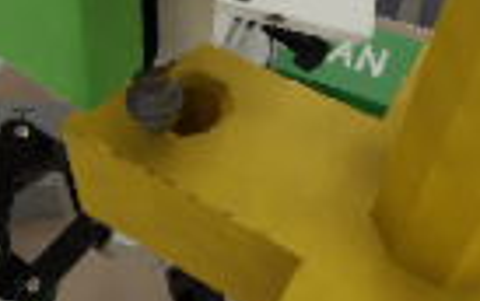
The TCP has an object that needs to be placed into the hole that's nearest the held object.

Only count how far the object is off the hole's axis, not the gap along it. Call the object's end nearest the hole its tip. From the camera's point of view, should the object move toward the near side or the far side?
Toward the far side.
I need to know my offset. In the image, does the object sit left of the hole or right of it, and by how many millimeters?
Left of it, 4.2 mm
